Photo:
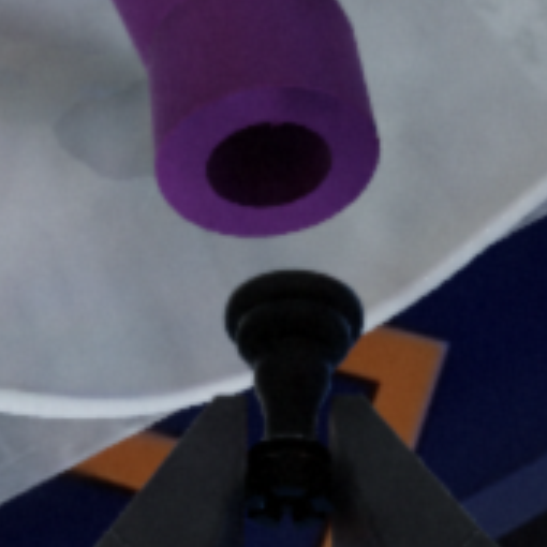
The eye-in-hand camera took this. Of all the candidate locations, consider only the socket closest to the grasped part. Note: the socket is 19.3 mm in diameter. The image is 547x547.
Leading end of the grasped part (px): (294, 307)
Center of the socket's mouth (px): (269, 166)
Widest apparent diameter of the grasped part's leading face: 139 px
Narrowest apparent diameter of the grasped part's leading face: 81 px
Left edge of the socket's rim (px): (206, 176)
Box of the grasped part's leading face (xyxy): [225, 265, 364, 346]
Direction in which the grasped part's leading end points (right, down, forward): [0.00, -0.68, 0.73]
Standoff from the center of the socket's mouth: 31.5 mm
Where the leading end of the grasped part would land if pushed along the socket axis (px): (267, 134)
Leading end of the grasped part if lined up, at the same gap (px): (295, 338)
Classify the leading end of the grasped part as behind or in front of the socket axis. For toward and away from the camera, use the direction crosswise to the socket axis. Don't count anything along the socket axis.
In front
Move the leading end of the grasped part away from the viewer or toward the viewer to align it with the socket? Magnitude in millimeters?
Away, 7.1 mm
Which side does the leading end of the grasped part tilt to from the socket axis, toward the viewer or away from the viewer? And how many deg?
Toward, 1°
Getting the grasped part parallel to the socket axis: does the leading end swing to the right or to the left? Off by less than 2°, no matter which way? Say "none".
Left
